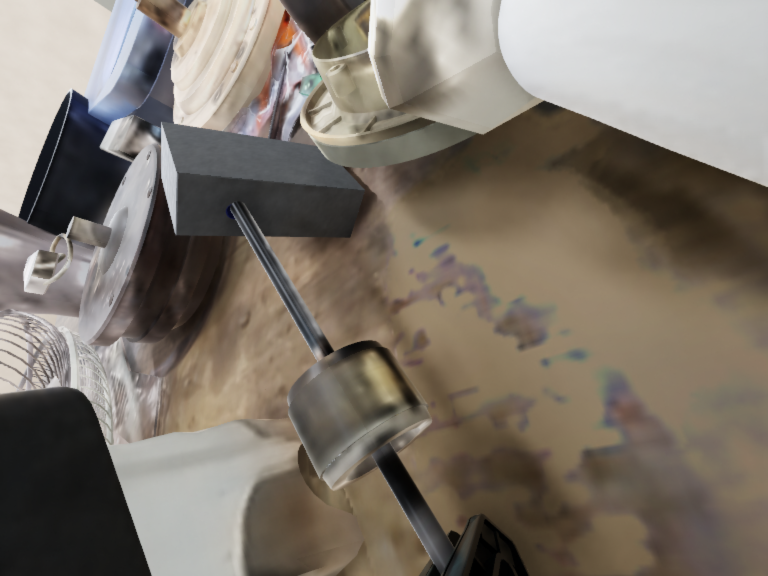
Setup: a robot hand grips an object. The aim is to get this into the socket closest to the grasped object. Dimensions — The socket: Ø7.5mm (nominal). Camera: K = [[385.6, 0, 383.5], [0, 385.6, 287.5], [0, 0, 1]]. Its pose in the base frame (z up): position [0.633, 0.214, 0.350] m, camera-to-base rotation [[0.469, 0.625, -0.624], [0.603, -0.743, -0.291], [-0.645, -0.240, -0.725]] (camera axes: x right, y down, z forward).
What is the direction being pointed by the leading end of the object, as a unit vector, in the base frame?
[-0.98, 0.07, 0.18]

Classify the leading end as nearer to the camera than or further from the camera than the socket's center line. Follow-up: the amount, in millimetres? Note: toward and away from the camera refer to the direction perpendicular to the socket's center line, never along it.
7.1 mm nearer

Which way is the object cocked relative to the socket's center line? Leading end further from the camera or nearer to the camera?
nearer

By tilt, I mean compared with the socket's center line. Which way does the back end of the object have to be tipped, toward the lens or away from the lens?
Toward the lens

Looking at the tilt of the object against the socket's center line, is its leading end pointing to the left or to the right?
left

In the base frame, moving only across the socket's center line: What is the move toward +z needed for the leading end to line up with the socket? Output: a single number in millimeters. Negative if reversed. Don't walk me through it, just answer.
-4.3

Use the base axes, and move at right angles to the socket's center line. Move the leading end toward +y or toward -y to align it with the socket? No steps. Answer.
-y

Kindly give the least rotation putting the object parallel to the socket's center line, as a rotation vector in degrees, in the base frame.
[0, -10, 4]
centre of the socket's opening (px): (235, 211)
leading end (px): (236, 205)
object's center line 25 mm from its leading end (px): (258, 243)
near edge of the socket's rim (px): (231, 204)
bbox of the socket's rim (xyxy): [226, 204, 243, 218]
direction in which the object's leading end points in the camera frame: [-0.54, -0.71, 0.46]

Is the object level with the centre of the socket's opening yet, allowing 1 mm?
no
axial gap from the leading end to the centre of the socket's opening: 7.9 mm
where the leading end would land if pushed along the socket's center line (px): (232, 197)
